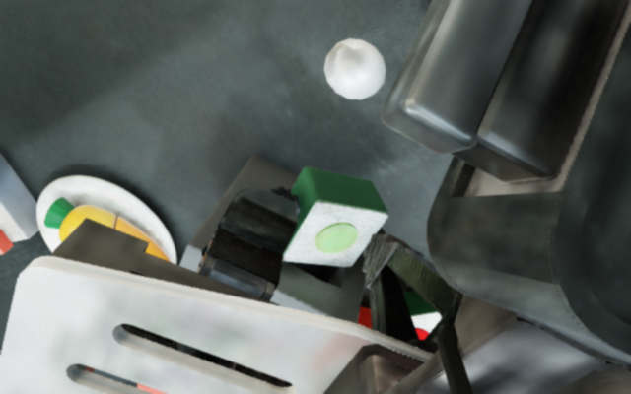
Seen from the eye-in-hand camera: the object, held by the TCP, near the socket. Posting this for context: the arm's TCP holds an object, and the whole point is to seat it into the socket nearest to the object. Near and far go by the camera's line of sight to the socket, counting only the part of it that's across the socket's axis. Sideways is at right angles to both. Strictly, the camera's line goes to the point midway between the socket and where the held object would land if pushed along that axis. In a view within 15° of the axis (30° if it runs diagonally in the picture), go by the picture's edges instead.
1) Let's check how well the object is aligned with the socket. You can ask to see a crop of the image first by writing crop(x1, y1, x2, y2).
crop(240, 150, 410, 320)
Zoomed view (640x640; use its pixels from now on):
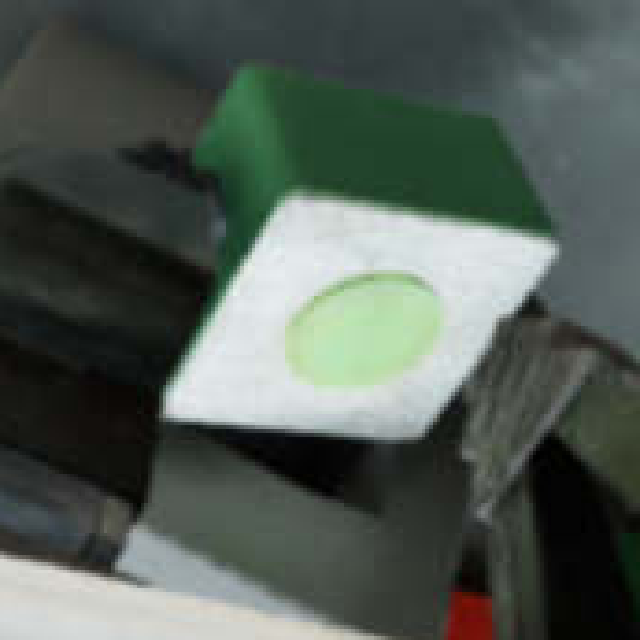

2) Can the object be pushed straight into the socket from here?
Not yet. Twist the object 30 degrees clockwise, as seen from its rear end. Then slide it straight in.

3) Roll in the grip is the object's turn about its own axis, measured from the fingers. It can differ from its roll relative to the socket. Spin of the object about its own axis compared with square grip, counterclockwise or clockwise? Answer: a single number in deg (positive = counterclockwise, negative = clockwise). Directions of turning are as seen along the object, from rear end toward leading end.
23
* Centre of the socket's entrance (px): (255, 382)
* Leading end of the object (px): (267, 365)
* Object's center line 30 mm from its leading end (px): (378, 195)
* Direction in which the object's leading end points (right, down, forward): [-0.43, 0.72, 0.55]
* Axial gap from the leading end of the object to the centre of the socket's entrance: 3.6 mm
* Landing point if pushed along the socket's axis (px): (256, 383)
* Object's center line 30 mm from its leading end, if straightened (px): (375, 197)
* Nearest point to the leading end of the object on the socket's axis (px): (266, 364)
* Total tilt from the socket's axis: 1 degree
